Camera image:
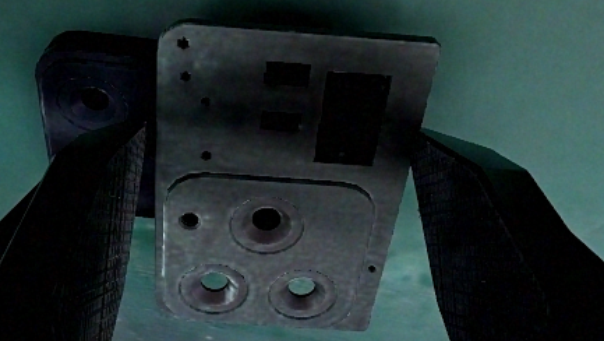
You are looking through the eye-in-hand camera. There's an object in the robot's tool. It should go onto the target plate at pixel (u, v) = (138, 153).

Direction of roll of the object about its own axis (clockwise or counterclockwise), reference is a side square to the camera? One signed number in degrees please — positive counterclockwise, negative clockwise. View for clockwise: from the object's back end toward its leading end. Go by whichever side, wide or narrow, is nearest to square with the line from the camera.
-9
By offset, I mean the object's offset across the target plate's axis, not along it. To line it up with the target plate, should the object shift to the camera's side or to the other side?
the other side
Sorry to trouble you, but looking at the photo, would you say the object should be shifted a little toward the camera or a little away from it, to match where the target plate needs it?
away
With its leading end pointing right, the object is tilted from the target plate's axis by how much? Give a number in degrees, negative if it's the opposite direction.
-1
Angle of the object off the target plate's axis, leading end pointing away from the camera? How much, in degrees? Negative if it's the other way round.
10
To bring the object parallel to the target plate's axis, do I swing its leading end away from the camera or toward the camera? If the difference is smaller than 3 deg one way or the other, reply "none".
Toward
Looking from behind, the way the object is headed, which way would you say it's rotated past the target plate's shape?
Counterclockwise.
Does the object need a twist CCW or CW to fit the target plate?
It needs a 2° twist CW.
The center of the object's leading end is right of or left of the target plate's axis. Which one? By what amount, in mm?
Right, 31.4 mm
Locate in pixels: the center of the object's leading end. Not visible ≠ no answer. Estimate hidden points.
[277, 193]
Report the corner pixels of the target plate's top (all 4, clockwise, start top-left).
[28, 54], [244, 79], [224, 230], [53, 211]
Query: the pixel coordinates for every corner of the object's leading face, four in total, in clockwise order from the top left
[158, 15], [439, 37], [365, 324], [155, 311]
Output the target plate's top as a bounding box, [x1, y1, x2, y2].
[28, 54, 244, 230]
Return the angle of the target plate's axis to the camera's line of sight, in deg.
47 deg
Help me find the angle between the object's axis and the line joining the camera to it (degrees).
39 deg
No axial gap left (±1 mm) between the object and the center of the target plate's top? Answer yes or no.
No
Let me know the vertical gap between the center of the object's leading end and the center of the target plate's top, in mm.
11.1 mm
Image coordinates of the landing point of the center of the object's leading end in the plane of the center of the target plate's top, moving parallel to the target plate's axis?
[277, 155]
